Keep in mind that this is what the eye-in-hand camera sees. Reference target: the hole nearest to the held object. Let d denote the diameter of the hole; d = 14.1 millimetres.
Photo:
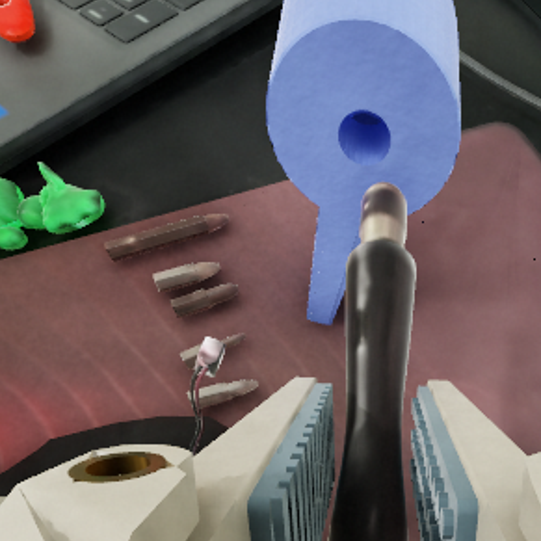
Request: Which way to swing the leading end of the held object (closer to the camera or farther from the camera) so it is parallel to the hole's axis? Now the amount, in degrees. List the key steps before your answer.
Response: If it were straight, the held object would be seen about 38° from end-on
It's seen about 36° from end-on
Its tail end leans 38 - 36 = 2° closer to the camera, so its leading end points farther from the camera
=> 2° closer
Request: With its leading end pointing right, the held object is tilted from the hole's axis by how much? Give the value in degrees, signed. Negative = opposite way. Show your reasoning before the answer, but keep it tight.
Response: Leading end at (384, 199)
50 mm back along its center line: (374, 364)
If it were straight, that would be at (376, 368)
The difference has a component of 2.5 px left
At about 4.74 px/mm, that's 2.5 / 4.74 = 0.5 mm
Its tail end leans asin(0.5 / 50) = 1° that way, so its leading end points right
=> 1
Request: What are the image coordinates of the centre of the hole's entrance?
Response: (364, 139)
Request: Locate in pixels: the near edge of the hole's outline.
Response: (365, 110)
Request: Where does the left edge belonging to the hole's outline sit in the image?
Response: (337, 135)
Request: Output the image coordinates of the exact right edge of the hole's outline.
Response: (391, 142)
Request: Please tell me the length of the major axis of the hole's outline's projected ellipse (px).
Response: 57
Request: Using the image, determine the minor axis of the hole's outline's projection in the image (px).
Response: 51
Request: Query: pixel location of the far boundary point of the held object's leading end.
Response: (383, 219)
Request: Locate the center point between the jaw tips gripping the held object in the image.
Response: (372, 435)
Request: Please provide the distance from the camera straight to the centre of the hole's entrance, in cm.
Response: 16.5 cm
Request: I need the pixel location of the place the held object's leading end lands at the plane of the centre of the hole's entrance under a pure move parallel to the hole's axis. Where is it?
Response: (387, 134)
